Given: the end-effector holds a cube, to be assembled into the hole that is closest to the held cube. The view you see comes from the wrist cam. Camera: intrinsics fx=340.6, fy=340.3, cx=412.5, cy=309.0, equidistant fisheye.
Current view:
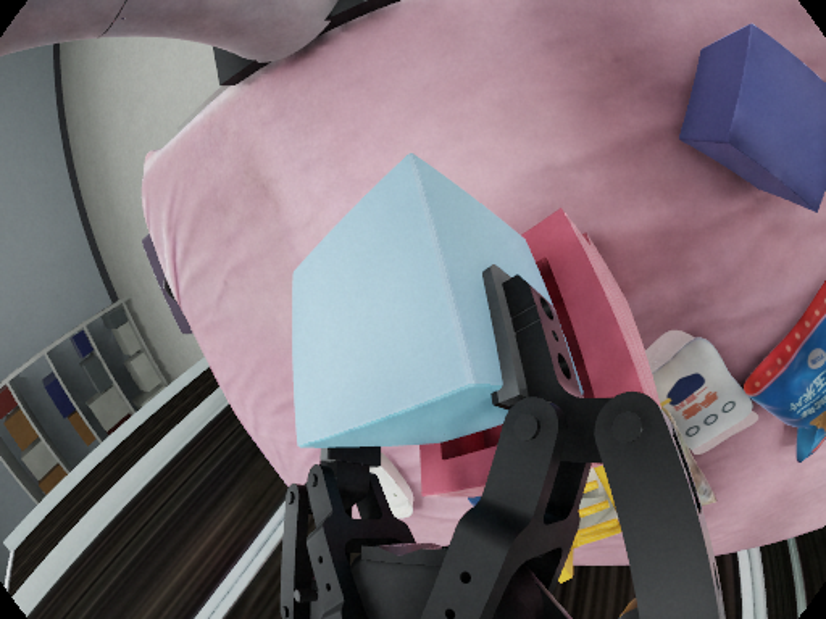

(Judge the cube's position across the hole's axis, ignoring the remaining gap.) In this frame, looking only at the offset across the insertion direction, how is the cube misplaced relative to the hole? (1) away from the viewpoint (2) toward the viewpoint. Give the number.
1
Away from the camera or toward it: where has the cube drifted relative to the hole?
Away from it
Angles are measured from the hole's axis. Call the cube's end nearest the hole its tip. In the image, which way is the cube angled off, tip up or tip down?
Tip up
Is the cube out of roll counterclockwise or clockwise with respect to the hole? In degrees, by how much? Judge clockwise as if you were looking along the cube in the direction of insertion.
clockwise, 1.0°
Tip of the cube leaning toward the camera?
No
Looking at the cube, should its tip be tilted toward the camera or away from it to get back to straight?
toward
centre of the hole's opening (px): x=497, y=360
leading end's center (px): x=483, y=345
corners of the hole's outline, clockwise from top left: x=431, y=327, x=546, y=256, x=598, y=409, x=441, y=460
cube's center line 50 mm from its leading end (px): x=397, y=321
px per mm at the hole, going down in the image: 2.3
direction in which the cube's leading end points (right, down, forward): [0.70, 0.23, 0.67]
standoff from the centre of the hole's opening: 7.4 mm
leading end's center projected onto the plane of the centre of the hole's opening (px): x=493, y=350
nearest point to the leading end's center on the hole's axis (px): x=487, y=355
